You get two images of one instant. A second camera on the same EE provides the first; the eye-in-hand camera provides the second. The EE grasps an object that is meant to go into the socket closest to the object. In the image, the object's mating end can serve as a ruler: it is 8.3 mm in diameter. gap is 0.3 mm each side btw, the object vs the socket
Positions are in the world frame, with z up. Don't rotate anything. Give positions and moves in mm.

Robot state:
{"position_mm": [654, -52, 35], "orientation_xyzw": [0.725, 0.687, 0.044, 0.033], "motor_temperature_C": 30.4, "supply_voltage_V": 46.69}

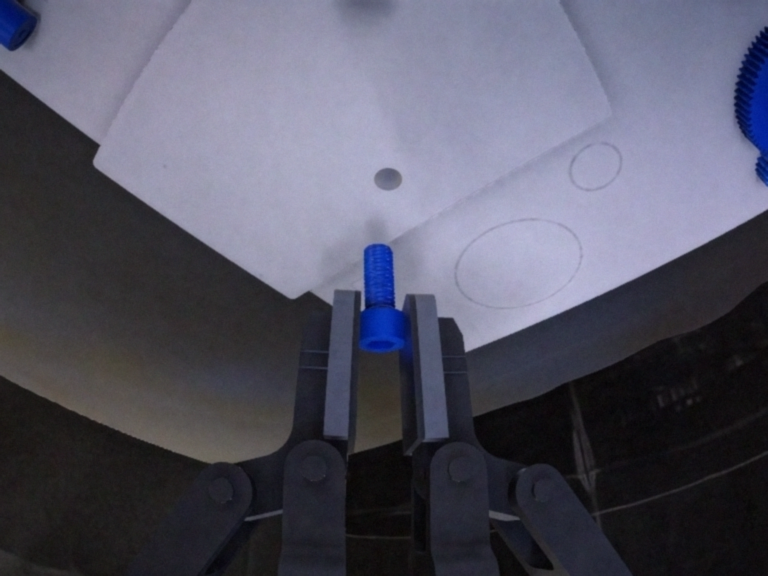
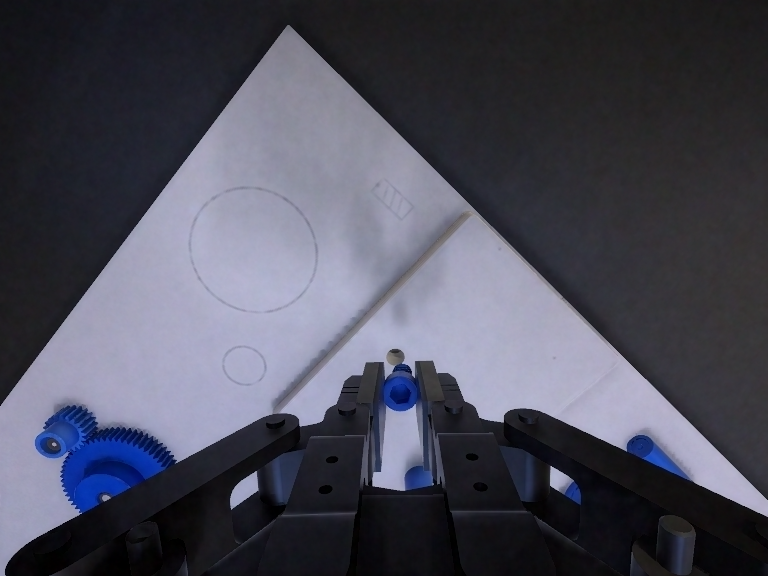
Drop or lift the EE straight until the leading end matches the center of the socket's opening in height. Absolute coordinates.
[654, -52, 8]

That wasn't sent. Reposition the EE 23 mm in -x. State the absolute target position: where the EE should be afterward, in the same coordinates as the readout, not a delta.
[631, -52, 35]
